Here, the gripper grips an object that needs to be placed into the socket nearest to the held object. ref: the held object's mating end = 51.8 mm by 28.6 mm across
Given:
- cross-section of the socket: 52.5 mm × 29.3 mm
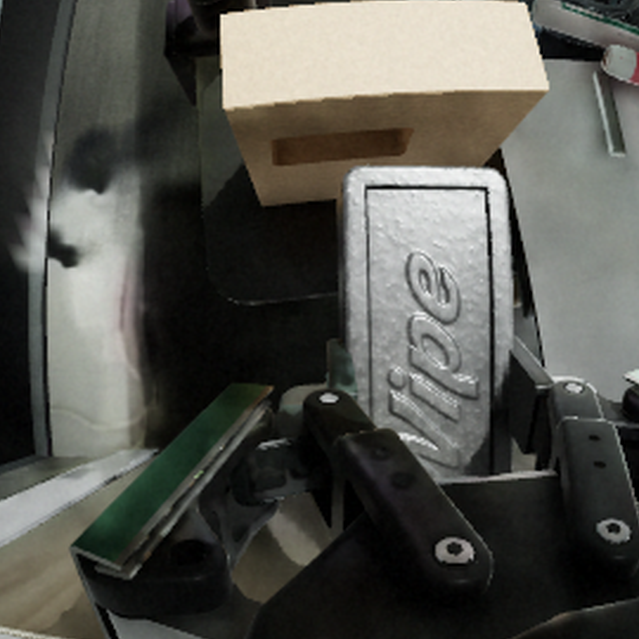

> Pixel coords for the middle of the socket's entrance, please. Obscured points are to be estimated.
(340, 147)

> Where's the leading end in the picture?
(417, 174)

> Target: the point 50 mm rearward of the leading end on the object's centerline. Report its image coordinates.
(423, 331)

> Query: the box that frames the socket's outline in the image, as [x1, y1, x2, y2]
[267, 127, 416, 167]

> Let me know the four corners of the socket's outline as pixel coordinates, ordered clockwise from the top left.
(267, 139), (416, 127), (403, 155), (273, 167)

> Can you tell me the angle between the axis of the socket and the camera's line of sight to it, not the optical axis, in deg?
69.1 deg

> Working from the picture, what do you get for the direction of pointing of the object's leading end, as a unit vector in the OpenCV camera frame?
[-0.02, -1.00, 0.04]

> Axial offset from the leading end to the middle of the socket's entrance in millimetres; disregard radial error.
21.3 mm

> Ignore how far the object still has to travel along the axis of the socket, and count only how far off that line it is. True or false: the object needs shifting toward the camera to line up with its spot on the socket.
False

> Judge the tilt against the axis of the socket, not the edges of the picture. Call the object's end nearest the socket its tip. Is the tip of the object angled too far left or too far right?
Too far right

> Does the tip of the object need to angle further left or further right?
Further left

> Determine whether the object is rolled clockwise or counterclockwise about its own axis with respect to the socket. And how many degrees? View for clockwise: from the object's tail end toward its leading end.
Counterclockwise, 1.0 deg

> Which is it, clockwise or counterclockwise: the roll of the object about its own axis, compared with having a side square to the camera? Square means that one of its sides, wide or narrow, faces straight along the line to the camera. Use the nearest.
Clockwise
